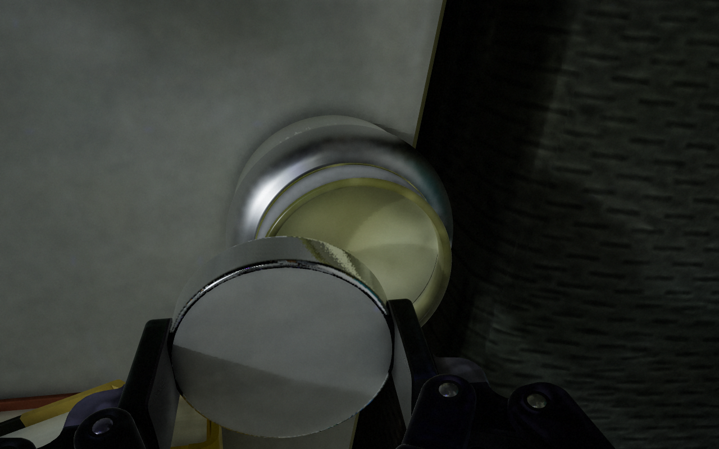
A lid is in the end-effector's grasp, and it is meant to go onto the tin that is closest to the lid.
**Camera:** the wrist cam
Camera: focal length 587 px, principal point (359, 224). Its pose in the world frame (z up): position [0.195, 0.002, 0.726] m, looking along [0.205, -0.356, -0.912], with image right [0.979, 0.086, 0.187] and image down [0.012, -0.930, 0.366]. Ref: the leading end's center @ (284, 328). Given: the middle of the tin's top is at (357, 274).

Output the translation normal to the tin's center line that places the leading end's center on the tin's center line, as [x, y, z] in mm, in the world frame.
[21.9, 15.0, 0.0]
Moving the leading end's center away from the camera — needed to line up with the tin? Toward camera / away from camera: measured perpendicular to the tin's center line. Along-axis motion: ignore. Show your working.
Leading end at (284, 328), tin at (357, 274)
Gap along the axis ≈ 5.6 mm
Pushed straight on, it lands at (282, 318)
Its miss has a component of 23.4 px away from the camera
Scale that way ≈ 2.86 px/mm
Offset = 23.4 / 2.86 = 8.2 mm
Answer: No
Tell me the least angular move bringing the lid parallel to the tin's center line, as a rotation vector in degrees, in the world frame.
[-7, 3, 0]
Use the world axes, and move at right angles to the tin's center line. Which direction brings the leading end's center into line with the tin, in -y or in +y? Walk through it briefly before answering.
Move right ≈ 25.3 mm, along [0.96, 0.28, 0.00]
Move away from the camera ≈ -8.2 mm, along [0.28, -0.96, 0.00]
y: 25.3 × 0.28 + -8.2 × -0.96 = 15.0 mm
Answer: +y
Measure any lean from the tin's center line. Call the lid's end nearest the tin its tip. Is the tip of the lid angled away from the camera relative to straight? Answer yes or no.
no
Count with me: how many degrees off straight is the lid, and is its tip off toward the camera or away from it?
6 degrees, toward the camera.
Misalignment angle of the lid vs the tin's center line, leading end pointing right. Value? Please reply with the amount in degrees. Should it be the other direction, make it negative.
5
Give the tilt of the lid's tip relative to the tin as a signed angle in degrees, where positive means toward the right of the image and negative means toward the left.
+5°
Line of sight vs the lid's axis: 38 degrees
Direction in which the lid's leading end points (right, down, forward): [-0.12, -0.48, 0.87]
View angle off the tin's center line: 29 degrees
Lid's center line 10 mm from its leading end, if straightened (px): (286, 347)
